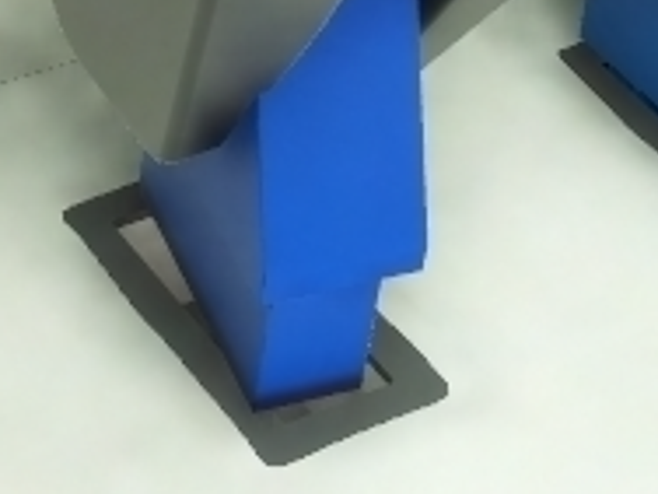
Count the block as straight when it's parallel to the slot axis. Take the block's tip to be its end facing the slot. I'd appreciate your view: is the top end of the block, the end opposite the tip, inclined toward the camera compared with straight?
Yes

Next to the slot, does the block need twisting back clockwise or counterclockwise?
counterclockwise

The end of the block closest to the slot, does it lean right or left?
It leans left.

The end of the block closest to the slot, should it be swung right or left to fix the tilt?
It should be swung right.

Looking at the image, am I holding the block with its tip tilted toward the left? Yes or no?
Yes
